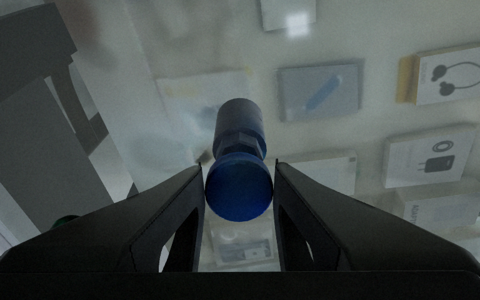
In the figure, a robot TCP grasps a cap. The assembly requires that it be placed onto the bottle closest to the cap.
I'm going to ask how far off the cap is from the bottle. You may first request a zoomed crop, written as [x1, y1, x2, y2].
[190, 100, 320, 230]
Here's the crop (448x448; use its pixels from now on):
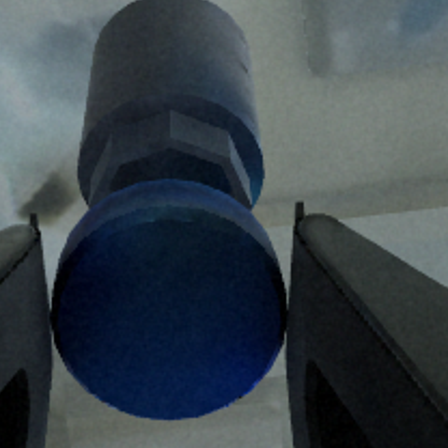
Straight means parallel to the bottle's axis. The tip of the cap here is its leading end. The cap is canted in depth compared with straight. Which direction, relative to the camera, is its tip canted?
Away from the camera
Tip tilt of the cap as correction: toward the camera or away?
As correction, the tip should be tilted 15° toward the camera.
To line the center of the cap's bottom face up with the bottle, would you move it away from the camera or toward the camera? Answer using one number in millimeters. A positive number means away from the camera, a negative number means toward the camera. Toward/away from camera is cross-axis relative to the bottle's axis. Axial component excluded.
0
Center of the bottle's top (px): [170, 206]
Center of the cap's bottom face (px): [168, 284]
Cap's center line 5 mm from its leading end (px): [168, 303]
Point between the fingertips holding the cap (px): [166, 269]
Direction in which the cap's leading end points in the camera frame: [-0.02, -0.33, 0.95]
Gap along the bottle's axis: 15 mm
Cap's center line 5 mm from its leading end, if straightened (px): [167, 312]
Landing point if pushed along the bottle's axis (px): [169, 207]
